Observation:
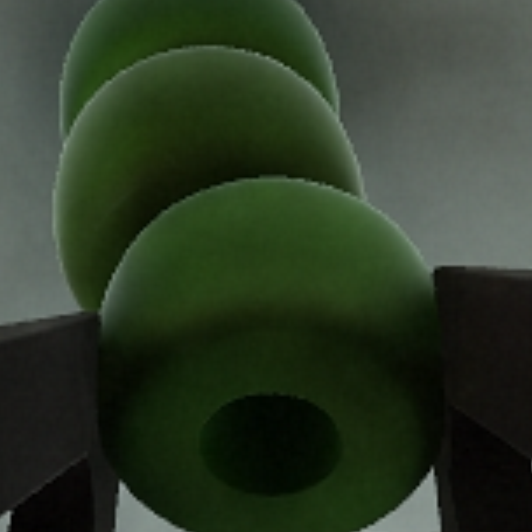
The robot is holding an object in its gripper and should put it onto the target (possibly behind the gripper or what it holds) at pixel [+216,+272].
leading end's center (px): (273, 293)
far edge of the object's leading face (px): (285, 403)
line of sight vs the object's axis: 38.5°
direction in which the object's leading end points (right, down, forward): [0.01, -0.60, 0.80]
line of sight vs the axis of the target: 38.8°
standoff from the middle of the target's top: 3.5 mm
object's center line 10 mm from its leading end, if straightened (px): (286, 372)
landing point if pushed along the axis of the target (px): (269, 267)
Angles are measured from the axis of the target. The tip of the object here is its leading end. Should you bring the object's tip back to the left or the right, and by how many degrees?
The left, 6.3°
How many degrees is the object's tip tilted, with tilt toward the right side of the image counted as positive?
6.3°
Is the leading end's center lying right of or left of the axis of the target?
right
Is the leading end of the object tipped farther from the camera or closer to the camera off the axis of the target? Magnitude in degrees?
1.8° farther
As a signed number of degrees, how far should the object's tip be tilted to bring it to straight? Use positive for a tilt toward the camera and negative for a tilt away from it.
+1.8°
